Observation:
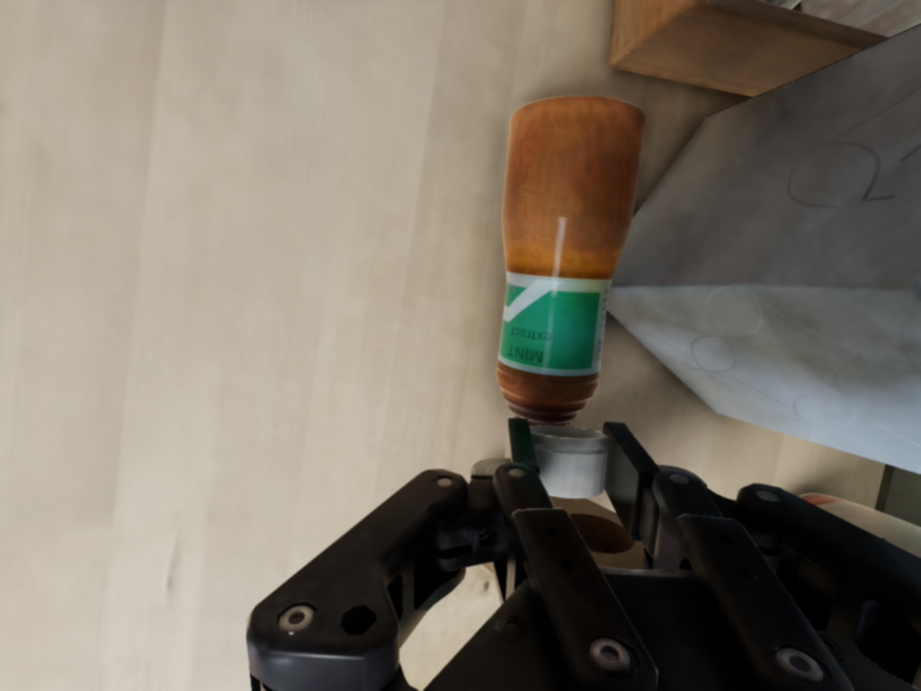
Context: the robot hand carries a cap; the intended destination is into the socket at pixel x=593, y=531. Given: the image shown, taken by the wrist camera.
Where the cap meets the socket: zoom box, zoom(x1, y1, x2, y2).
zoom(430, 390, 690, 650)
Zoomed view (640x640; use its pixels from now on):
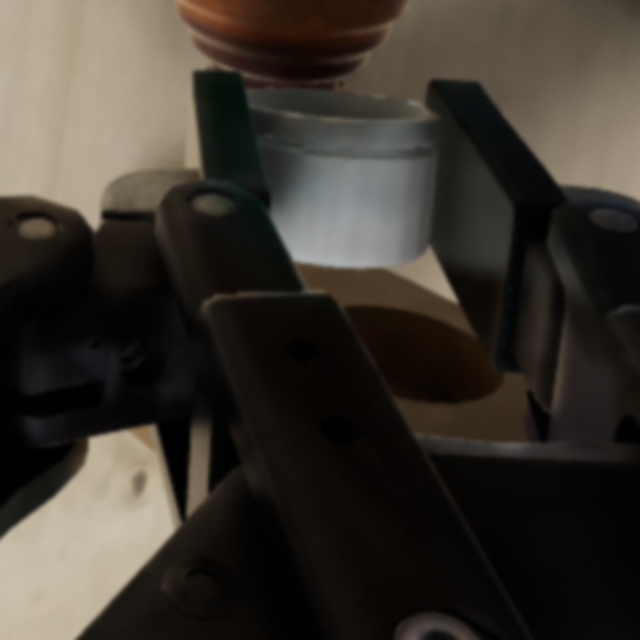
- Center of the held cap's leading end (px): (325, 242)
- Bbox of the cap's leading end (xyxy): [227, 217, 428, 273]
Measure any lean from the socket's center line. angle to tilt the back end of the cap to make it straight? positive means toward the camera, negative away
+7°
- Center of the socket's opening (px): (402, 350)
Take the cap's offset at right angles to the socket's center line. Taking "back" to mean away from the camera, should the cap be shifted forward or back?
back
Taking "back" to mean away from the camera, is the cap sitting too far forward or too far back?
too far forward
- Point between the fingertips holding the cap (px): (324, 138)
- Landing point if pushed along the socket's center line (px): (309, 395)
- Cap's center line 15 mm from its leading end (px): (330, 136)
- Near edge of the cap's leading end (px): (317, 270)
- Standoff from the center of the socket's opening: 23 mm
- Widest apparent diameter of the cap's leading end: 203 px
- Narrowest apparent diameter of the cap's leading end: 51 px
